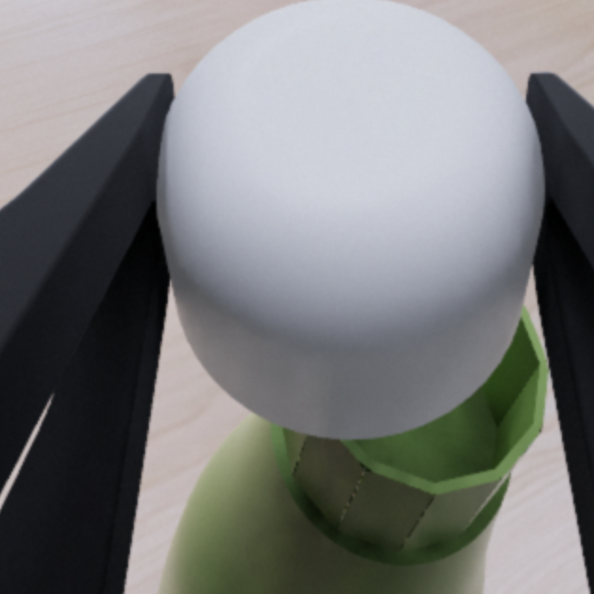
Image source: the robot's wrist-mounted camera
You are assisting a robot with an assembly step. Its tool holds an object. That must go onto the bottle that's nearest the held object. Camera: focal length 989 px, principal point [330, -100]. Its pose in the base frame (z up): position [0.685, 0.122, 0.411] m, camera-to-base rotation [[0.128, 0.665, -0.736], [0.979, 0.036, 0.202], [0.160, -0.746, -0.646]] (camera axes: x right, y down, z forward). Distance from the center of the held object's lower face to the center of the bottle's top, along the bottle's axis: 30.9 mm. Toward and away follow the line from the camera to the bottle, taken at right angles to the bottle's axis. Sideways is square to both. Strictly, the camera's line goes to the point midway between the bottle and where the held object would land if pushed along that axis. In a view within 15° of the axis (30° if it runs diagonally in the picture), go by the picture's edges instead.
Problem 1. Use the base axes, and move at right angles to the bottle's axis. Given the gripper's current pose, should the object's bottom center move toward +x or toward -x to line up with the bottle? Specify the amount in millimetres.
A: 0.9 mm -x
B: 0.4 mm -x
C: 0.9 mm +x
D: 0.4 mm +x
A
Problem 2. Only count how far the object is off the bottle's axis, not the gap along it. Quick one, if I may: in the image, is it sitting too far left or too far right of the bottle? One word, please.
left
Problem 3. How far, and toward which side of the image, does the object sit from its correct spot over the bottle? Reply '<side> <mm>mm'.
left 14.4mm
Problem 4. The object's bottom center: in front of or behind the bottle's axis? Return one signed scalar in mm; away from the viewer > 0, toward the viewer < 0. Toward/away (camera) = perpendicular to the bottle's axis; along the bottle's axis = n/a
-9.8
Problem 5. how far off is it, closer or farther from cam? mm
closer, 9.8 mm
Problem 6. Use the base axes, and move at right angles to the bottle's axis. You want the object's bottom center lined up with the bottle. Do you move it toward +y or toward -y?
+y
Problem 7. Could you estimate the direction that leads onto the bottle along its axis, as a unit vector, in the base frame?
[0.00, 0.00, -1.00]
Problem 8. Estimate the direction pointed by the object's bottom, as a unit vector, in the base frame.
[0.04, 0.15, -0.99]
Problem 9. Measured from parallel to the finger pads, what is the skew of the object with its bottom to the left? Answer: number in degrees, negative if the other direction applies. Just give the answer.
1
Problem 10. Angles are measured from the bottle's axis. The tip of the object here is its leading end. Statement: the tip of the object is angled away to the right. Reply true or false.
true
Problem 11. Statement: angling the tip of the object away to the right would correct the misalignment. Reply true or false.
false
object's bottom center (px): [348, 256]
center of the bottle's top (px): [426, 353]
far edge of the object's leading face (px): [408, 126]
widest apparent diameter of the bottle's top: 268 px
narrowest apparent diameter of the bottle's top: 228 px
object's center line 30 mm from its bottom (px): [352, 101]
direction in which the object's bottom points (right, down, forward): [0.00, 0.77, 0.64]
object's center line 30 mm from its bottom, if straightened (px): [397, 109]
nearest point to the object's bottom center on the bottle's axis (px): [479, 245]
